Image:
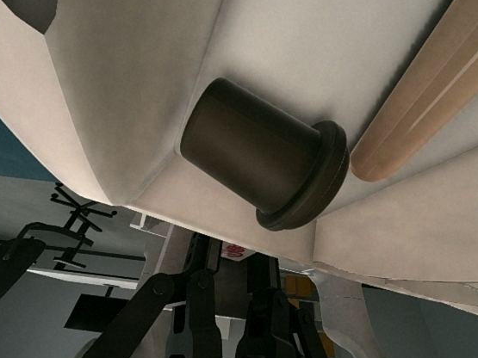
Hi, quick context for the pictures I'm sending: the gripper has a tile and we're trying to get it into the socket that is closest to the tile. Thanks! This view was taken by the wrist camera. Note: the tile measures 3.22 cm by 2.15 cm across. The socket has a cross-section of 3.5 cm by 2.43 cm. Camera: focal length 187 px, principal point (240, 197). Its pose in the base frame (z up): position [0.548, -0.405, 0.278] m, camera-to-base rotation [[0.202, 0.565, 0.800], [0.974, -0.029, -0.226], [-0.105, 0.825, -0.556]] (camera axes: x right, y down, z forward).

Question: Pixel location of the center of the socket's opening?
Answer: (222, 243)
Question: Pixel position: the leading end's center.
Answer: (222, 243)
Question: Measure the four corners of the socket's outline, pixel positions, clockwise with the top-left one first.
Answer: (205, 223), (243, 235), (240, 263), (198, 252)
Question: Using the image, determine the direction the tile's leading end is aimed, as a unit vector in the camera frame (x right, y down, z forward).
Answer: [-0.54, 0.51, 0.67]
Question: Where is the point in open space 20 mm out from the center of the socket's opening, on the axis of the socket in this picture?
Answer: (233, 235)
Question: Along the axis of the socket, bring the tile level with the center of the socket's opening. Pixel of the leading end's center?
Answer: (221, 244)
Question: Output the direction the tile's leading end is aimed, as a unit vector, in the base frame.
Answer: [0.72, -0.69, 0.10]
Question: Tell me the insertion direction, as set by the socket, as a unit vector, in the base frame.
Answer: [0.77, -0.64, 0.00]
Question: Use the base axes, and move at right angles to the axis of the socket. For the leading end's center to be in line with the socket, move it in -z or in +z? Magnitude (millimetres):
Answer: -z, 1 mm
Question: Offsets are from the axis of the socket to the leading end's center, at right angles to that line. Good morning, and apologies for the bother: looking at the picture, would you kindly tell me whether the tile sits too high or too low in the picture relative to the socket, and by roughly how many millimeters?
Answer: Too low, by 1 mm
